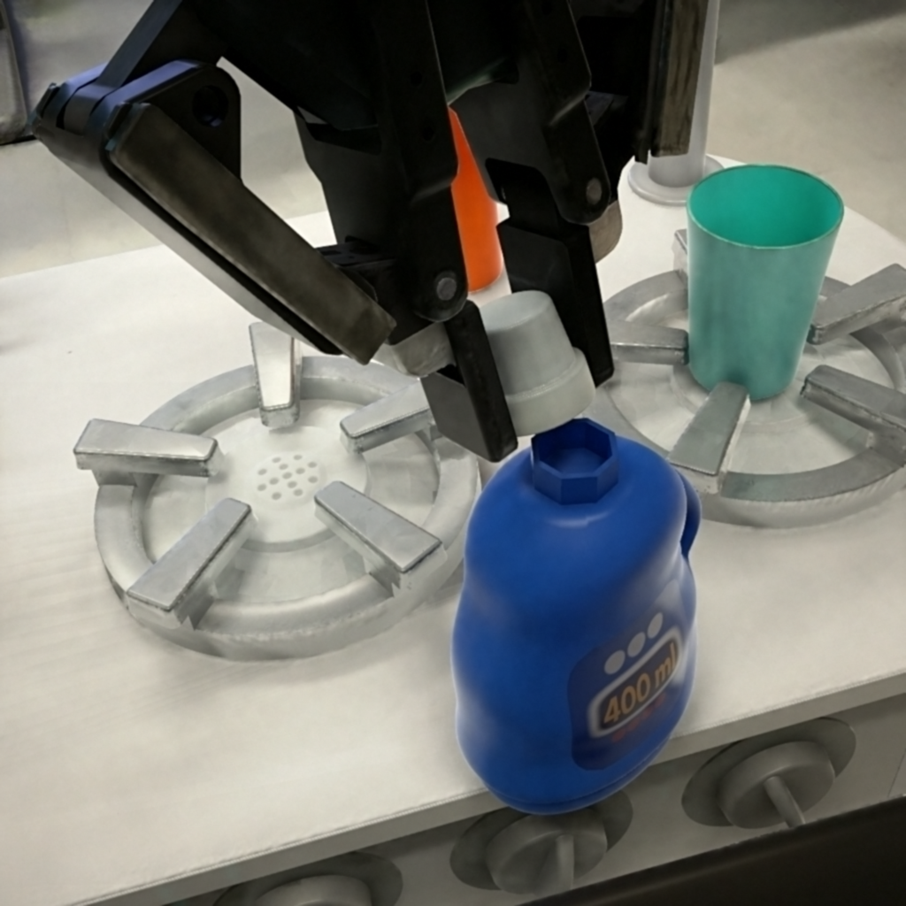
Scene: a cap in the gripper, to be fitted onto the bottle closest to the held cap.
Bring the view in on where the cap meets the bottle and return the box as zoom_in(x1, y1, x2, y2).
zoom_in(360, 210, 670, 520)
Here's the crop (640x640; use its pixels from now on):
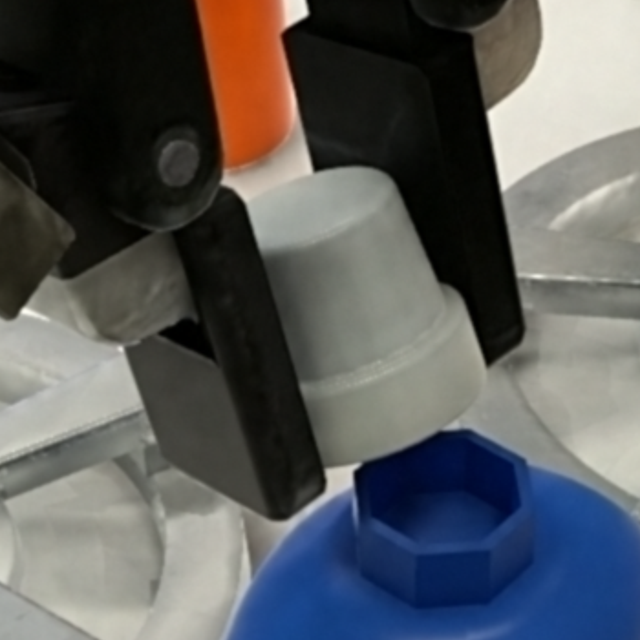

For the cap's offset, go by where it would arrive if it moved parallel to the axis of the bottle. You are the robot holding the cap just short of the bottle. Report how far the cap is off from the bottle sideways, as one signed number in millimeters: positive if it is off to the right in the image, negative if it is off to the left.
-7 mm

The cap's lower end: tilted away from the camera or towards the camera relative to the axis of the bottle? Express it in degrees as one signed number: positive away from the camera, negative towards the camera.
-17

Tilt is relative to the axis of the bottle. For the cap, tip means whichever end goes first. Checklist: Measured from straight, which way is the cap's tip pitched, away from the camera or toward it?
The tip is pitched 17° toward the camera.

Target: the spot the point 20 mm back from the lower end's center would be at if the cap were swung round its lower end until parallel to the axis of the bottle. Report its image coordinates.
[368, 259]

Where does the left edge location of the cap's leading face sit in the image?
[259, 440]

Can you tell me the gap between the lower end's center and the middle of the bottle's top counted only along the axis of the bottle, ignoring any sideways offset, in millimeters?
8 mm

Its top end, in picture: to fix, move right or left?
right

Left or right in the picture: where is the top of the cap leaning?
Left

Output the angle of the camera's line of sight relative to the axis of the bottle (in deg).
45 degrees

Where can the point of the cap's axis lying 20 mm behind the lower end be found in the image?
[312, 238]

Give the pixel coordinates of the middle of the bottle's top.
[442, 489]

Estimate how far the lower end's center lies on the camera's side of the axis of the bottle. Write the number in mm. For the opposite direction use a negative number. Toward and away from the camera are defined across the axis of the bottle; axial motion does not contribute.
-4

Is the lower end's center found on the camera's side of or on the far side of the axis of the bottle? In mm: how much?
far side, 4 mm

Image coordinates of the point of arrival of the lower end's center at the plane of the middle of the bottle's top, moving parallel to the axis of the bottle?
[373, 461]

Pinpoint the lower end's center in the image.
[372, 408]
